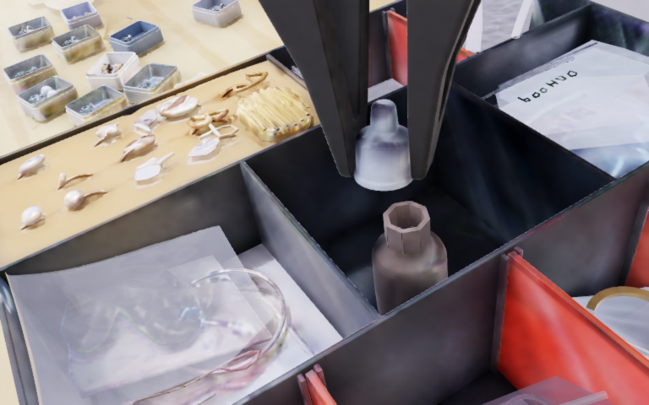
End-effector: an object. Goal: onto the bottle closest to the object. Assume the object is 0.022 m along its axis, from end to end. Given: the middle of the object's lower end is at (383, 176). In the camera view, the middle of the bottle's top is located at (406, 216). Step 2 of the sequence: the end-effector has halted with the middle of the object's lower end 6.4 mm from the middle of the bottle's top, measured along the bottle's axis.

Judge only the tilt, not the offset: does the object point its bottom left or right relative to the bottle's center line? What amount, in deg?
left, 4°

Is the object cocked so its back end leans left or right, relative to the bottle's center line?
right

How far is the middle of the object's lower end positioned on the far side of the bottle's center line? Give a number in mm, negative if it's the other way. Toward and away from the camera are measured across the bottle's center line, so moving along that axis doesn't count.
+10

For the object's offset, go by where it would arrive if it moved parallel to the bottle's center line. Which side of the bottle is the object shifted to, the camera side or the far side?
The far side, 10 mm.
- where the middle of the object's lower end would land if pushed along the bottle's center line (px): (384, 193)
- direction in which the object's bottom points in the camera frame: [0.05, 0.86, 0.51]
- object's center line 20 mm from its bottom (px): (383, 109)
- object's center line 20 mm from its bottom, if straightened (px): (378, 116)

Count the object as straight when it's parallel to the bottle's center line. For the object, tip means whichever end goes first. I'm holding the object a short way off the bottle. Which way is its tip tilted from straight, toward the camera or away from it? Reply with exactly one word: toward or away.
toward
